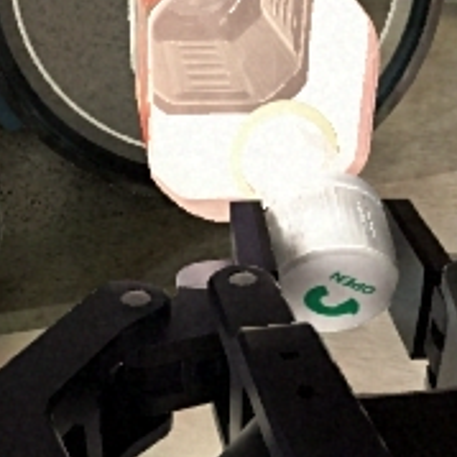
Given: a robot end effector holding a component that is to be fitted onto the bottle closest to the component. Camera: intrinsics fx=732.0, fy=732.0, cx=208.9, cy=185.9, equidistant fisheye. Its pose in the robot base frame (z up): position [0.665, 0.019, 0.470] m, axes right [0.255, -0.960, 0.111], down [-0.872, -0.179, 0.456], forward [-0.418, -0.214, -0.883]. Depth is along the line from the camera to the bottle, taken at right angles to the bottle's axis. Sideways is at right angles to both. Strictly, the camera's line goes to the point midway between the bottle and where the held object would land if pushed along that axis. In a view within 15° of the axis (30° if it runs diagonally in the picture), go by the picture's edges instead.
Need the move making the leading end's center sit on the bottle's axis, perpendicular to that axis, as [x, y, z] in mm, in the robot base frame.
[-2.4, -1.9, 0.0]
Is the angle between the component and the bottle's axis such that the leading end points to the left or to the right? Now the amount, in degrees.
right, 11 degrees
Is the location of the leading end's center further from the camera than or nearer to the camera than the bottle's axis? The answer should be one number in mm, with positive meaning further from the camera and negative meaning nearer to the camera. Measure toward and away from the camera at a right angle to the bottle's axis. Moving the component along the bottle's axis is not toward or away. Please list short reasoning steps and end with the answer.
Leading end at [316, 218], bottle at [302, 189]
Gap along the axis ≈ 20.2 mm
Pushed straight on, it lands at [298, 179]
Its miss has a component of 10.2 px nearer to the camera
Scale that way ≈ 3.31 px/mm
Offset = 10.2 / 3.31 = 3.1 mm
Final answer: -3.1
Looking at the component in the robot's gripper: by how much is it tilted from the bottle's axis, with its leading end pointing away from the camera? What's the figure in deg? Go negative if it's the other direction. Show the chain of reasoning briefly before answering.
If it were straight, the component would be seen about 33° from end-on
It's seen about 46° from end-on
Its rear end leans 46 - 33 = 13° further from the camera, so its leading end points nearer to the camera
Final answer: -13
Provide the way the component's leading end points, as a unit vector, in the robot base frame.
[0.28, -0.01, -0.96]
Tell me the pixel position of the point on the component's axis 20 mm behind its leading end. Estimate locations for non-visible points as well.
[328, 283]
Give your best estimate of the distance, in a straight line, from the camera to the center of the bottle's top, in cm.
19.2 cm
